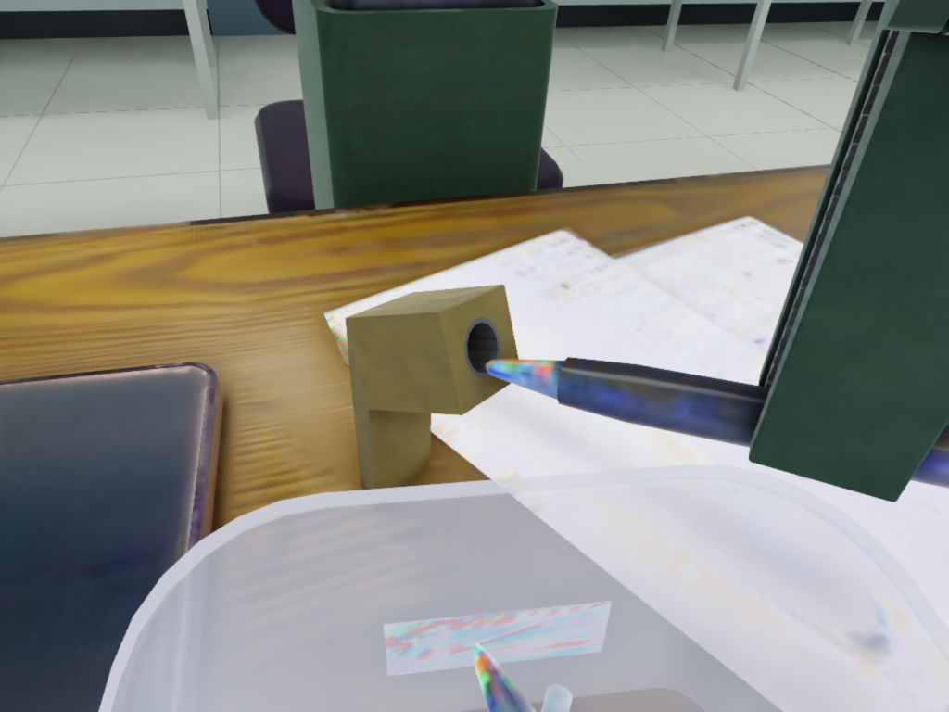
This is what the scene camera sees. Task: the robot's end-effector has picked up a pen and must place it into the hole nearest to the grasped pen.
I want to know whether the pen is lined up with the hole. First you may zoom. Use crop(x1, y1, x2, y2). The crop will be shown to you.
crop(440, 230, 700, 490)
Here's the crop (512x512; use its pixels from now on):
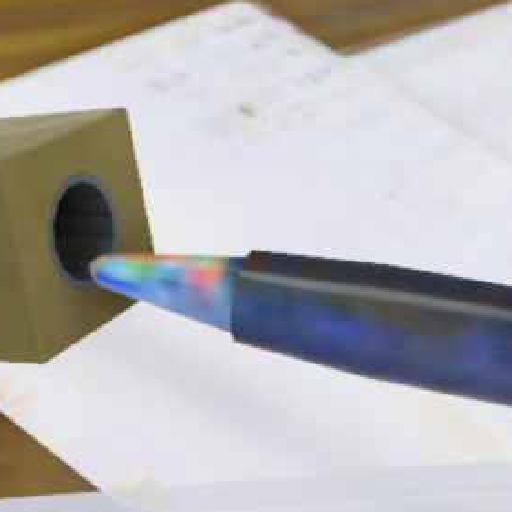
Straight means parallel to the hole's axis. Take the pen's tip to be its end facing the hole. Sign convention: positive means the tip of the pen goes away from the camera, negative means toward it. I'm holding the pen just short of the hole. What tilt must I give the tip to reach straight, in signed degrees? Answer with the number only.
15
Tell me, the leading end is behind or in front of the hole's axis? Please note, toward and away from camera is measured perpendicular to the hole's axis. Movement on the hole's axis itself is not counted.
in front
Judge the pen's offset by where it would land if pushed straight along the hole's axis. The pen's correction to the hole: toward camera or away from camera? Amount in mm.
Away from camera, 0.9 mm.
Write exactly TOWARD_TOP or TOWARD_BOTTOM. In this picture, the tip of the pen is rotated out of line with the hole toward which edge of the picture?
TOWARD_TOP
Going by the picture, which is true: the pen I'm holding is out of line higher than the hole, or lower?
lower
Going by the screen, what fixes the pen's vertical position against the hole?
Bring it higher
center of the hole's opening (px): [84, 231]
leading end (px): [89, 267]
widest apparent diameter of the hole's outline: 100 px
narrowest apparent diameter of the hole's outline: 59 px
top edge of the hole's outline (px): [83, 181]
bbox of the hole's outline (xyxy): [53, 181, 112, 281]
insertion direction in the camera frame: [-0.79, 0.01, 0.61]
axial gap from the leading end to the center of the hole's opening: 1.4 mm
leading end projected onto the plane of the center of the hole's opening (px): [79, 267]
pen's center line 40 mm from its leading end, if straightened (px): [429, 268]
